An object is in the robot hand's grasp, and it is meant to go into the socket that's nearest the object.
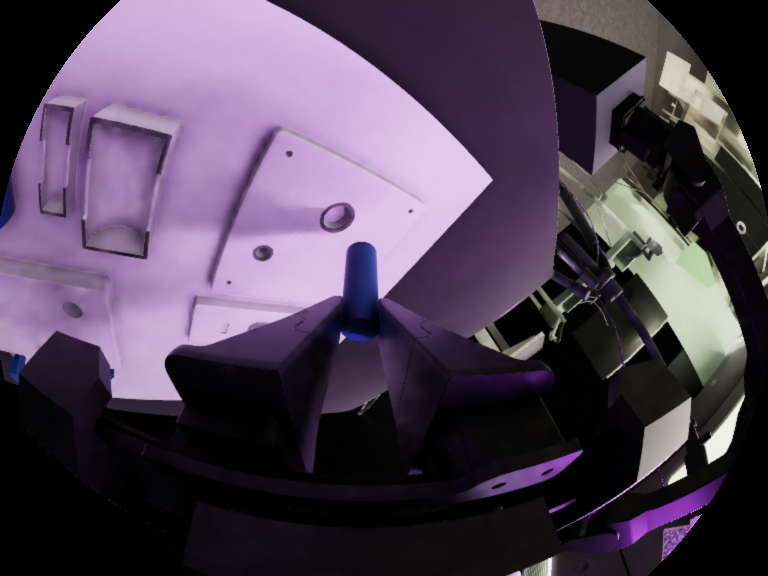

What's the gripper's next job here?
Tilt the object's rear end 18.5° to the right and 14.7° away from the viewer, pivoting on its leading end. Shift the object 2.6 mm to the left and 4.1 mm toward the viewer. Then guide it straight in.
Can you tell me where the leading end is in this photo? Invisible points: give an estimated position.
(361, 253)
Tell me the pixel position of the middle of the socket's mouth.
(337, 218)
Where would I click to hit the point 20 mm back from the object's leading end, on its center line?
(360, 279)
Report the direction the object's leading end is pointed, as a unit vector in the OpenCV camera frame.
[-0.04, -0.72, 0.69]
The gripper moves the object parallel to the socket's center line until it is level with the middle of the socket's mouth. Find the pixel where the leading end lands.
(343, 220)
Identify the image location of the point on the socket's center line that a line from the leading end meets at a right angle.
(354, 251)
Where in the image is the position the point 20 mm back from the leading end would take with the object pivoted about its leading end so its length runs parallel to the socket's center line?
(376, 280)
